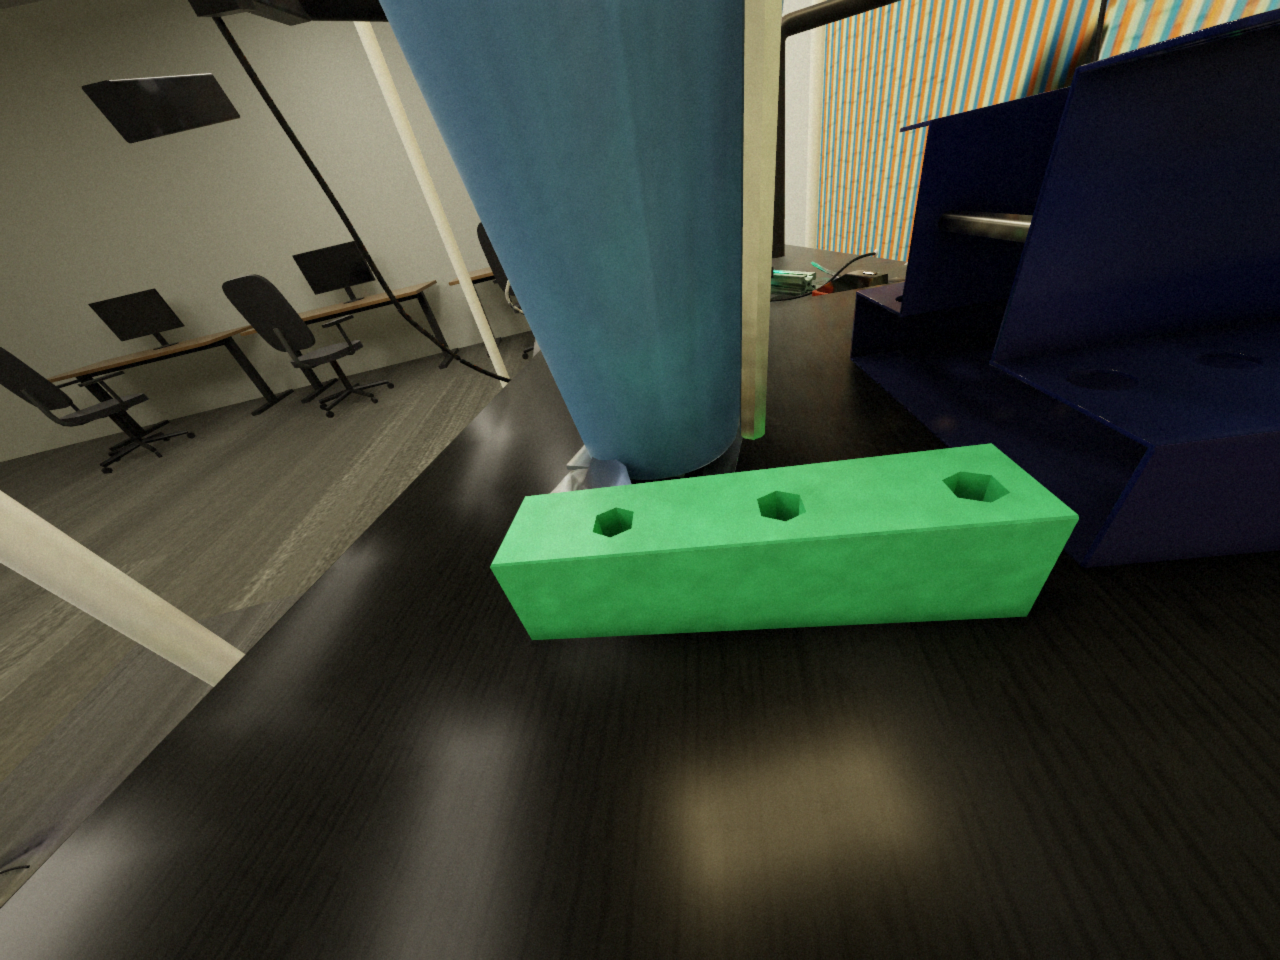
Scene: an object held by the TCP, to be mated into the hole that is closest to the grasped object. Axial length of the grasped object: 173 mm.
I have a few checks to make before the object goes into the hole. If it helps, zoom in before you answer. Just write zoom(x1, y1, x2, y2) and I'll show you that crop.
zoom(590, 260, 910, 580)
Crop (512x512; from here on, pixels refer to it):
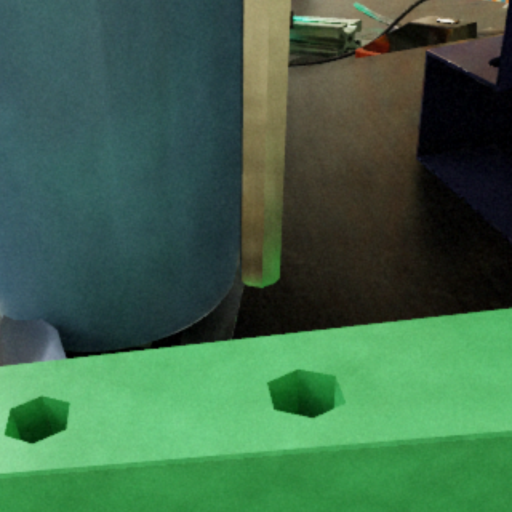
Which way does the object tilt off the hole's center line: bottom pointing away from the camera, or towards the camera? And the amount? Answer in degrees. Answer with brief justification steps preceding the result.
Bottom at [258, 281]
20 mm back along its center line: [265, 90]
If it were straight, that would be at [249, 94]
The difference has a component of 3.2 px away from the camera
At about 3.06 px/mm, that's 3.2 / 3.06 = 1.0 mm
Its tail end leans asin(1.0 / 20) = 3° that way, so its bottom points towards the camera
Answer: Towards, 3 degrees
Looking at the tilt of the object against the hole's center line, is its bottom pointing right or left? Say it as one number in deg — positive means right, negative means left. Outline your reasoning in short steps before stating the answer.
Bottom at [258, 281]
20 mm back along its center line: [265, 90]
If it were straight, that would be at [249, 94]
The difference has a component of 15.1 px right
At about 11.23 px/mm, that's 15.1 / 11.23 = 1.3 mm
Its tail end leans asin(1.3 / 20) = 4° that way, so its bottom points left
Answer: -4
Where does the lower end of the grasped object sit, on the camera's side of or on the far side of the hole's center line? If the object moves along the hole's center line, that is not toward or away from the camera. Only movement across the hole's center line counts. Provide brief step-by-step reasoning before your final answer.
Bottom at [258, 281], hole at [305, 392]
Gap along the axis ≈ 14.3 mm
Pushed straight in, it lands at [263, 383]
Its miss has a component of 9.4 px away from the camera
Scale that way ≈ 5.29 px/mm
Offset = 9.4 / 5.29 = 1.8 mm
Answer: Far side
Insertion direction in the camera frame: [0.19, 0.81, 0.56]
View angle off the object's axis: 63 degrees
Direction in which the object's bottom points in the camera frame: [0.12, 0.84, 0.54]
